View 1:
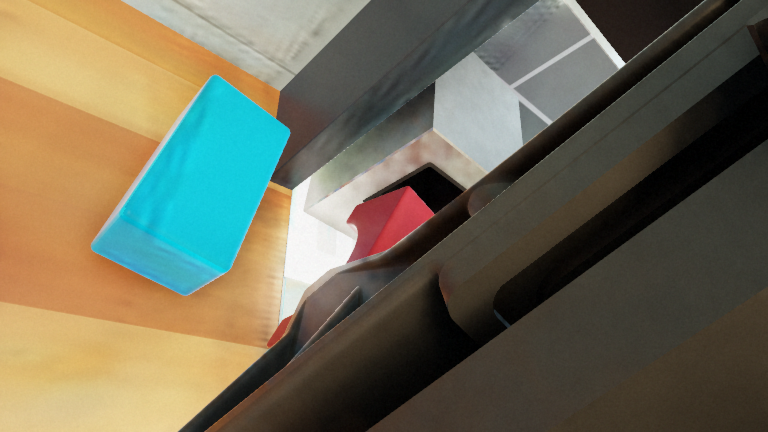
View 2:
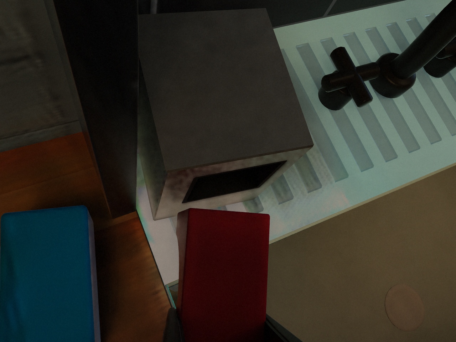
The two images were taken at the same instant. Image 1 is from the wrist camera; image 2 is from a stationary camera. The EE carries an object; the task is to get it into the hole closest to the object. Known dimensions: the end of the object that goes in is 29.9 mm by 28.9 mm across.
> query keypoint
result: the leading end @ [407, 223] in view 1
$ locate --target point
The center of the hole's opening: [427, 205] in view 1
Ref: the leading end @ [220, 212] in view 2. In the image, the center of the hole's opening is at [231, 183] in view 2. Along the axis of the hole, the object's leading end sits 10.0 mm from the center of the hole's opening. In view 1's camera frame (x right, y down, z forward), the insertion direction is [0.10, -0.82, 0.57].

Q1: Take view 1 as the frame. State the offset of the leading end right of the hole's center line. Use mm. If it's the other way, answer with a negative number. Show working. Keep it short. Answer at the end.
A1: Leading end at [407, 223], hole at [427, 205]
Gap along the axis ≈ 10.0 mm
Pushed straight in, it lands at [409, 201]
Its miss has a component of 18.0 px left
Scale that way ≈ 2.7 px/mm
Offset = 18.0 / 2.7 = 6.7 mm
So: -6.7

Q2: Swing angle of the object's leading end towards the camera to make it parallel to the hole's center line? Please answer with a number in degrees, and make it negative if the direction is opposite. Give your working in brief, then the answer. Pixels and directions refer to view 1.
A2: Leading end at [407, 223]
10 mm back along its center line: [396, 244]
If it were straight, that would be at [406, 247]
The difference has a component of 1.1 px closer to the camera
At about 1.5 px/mm, that's 1.1 / 1.5 = 0.7 mm
Its back end leans asin(0.7 / 10) = 4° that way, so its leading end points farther from the camera
So: 4

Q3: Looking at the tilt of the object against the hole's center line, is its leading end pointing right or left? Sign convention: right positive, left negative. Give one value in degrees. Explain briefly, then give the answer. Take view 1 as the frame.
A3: Leading end at [407, 223]
10 mm back along its center line: [396, 244]
If it were straight, that would be at [406, 247]
The difference has a component of 9.4 px left
At about 2.89 px/mm, that's 9.4 / 2.89 = 3.3 mm
Its back end leans asin(3.3 / 10) = 19° that way, so its leading end points right
So: 19
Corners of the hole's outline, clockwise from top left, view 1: [368, 201], [429, 166], [488, 209], [425, 237]
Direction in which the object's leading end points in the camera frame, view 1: [0.41, -0.71, 0.57]
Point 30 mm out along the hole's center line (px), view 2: [252, 259]
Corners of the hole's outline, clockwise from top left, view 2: [198, 178], [282, 162], [256, 187], [186, 201]
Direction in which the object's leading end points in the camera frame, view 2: [0.06, -0.98, 0.18]
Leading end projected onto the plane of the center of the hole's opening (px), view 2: [214, 188]
